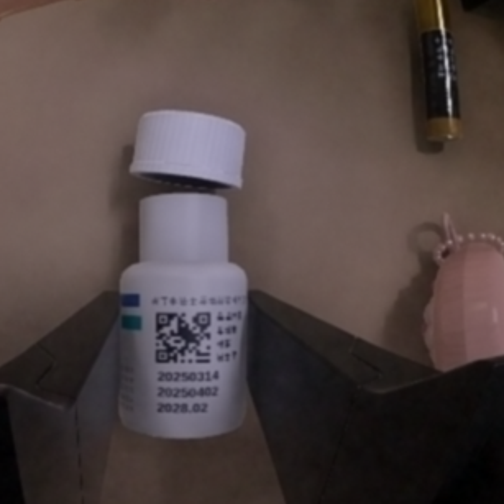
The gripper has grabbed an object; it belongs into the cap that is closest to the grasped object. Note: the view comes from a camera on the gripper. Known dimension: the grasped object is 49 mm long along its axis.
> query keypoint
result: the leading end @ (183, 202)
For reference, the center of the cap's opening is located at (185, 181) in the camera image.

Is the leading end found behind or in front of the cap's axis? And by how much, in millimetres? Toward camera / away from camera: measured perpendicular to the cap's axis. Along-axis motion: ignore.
Hard to tell from this view: somewhere between 9.0 mm in front and 8.0 mm behind. A closer look or another angle would help.
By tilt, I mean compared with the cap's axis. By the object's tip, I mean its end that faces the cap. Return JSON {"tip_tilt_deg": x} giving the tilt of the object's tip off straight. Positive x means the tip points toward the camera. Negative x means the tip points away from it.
{"tip_tilt_deg": -8}
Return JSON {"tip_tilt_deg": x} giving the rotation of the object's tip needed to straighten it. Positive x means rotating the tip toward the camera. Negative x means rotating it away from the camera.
{"tip_tilt_deg": 8}
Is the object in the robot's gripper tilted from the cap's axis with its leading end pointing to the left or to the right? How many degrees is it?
9° left
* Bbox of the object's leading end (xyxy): [139, 193, 226, 209]
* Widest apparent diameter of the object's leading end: 87 px
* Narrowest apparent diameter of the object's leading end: 16 px
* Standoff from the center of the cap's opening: 4.6 mm
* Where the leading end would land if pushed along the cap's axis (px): (186, 181)
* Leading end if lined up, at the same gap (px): (182, 202)
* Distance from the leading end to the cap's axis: 0.5 mm
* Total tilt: 12°
